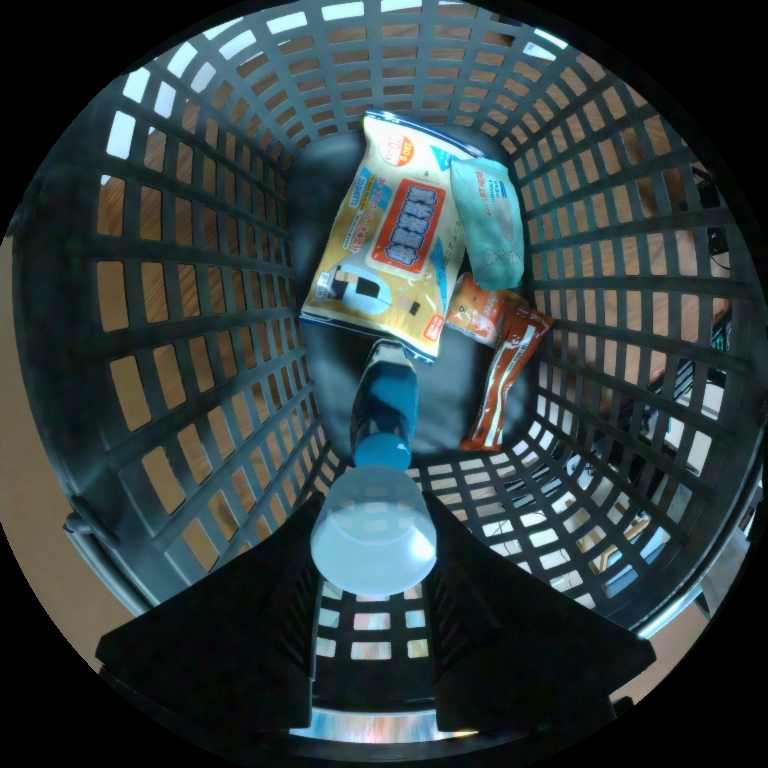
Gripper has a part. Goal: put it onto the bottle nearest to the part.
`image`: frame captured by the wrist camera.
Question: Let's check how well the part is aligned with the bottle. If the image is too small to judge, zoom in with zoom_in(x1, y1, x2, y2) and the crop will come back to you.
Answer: zoom_in(270, 350, 540, 620)
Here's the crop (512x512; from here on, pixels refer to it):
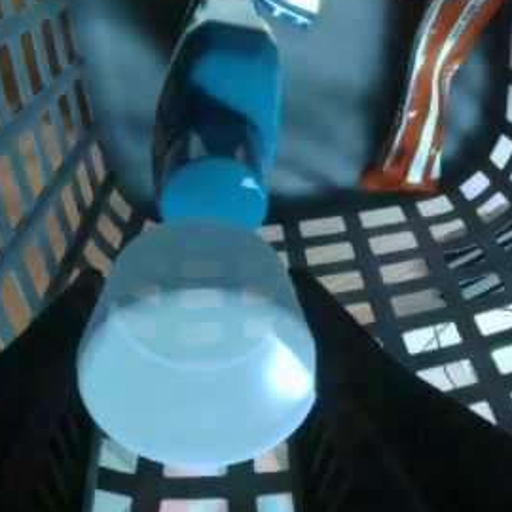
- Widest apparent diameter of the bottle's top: 108 px
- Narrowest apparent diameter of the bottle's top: 91 px
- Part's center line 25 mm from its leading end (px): x=197, y=382
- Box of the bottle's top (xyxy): [159, 159, 267, 250]
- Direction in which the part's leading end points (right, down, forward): [-0.02, -0.05, 1.00]
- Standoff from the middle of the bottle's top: 35 mm
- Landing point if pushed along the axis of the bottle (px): x=203, y=200
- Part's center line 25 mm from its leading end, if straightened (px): x=194, y=410
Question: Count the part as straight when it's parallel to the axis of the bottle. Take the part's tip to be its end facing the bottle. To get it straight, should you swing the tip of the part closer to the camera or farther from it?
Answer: closer
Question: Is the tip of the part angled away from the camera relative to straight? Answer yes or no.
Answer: yes
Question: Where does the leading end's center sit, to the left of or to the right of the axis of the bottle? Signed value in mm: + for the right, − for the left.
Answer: -2
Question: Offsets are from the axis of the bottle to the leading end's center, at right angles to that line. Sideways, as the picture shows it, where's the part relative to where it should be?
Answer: Too far left
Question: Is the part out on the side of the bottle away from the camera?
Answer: No
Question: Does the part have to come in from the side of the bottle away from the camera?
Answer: No
